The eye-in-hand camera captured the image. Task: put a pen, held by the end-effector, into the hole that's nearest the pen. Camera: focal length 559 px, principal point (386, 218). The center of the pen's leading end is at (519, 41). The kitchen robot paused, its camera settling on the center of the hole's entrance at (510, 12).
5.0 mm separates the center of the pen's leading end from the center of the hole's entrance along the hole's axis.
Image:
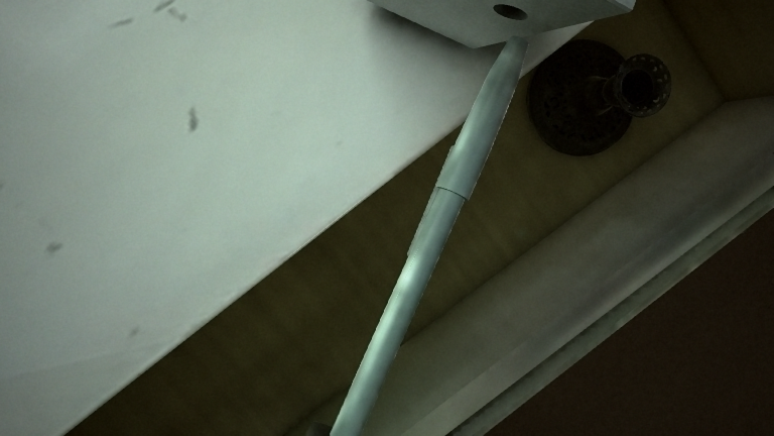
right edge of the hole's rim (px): (527, 17)
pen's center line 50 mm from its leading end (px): (452, 192)
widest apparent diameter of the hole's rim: 36 px
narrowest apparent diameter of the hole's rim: 13 px
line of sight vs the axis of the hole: 71°
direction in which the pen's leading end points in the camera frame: [0.41, -0.91, 0.08]
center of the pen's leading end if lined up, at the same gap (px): (504, 29)
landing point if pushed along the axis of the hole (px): (524, 25)
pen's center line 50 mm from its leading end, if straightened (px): (465, 199)
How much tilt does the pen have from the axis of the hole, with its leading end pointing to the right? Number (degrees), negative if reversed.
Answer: 5
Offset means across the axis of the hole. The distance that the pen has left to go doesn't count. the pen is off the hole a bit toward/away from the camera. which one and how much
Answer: away, 7.2 mm
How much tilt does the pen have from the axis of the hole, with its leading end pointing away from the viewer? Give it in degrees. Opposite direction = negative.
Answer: 9
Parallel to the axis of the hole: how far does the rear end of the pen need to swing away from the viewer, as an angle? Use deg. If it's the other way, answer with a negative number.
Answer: 9
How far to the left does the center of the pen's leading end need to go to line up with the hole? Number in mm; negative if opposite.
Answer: 5.2
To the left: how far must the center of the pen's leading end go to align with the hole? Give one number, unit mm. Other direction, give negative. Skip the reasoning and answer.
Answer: 5.2
